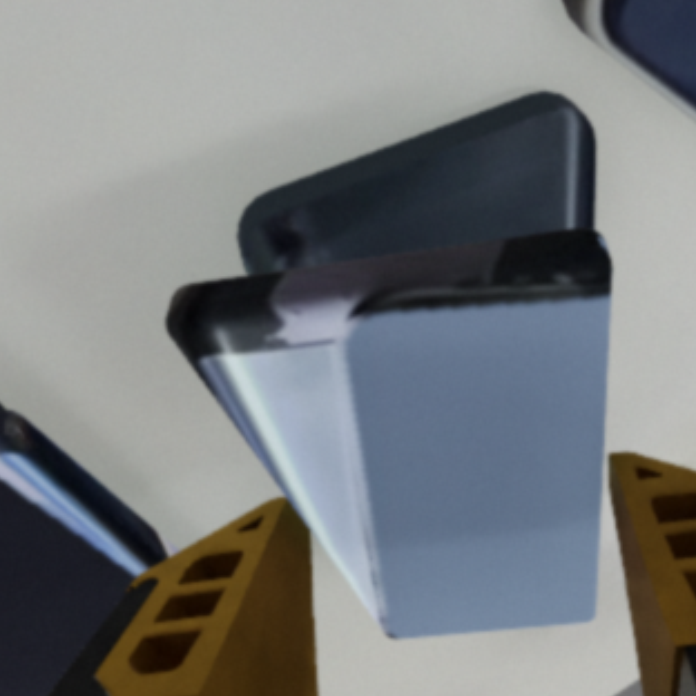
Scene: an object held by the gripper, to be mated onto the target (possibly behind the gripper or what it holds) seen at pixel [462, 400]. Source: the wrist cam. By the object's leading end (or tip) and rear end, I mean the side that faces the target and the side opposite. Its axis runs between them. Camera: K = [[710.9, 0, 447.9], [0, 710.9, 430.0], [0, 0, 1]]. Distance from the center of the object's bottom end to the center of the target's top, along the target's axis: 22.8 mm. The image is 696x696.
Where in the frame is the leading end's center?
(443, 486)
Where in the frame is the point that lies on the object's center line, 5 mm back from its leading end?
(444, 505)
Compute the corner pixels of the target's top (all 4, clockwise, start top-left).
(218, 220), (601, 99), (591, 495), (384, 570)
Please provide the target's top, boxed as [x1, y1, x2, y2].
[218, 99, 601, 570]
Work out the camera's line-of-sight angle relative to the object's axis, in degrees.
56
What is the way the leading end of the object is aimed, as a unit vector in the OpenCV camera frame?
[-0.05, -0.78, 0.62]
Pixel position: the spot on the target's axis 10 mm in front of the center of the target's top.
(475, 429)
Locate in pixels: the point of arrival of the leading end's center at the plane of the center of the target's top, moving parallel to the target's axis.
(415, 415)
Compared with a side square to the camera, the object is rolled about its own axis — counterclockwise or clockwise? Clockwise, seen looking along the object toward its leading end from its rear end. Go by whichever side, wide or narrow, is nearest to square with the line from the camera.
counterclockwise
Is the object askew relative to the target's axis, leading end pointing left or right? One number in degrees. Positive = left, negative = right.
-15
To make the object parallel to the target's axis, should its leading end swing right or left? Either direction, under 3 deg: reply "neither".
left
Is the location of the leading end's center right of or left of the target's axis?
left
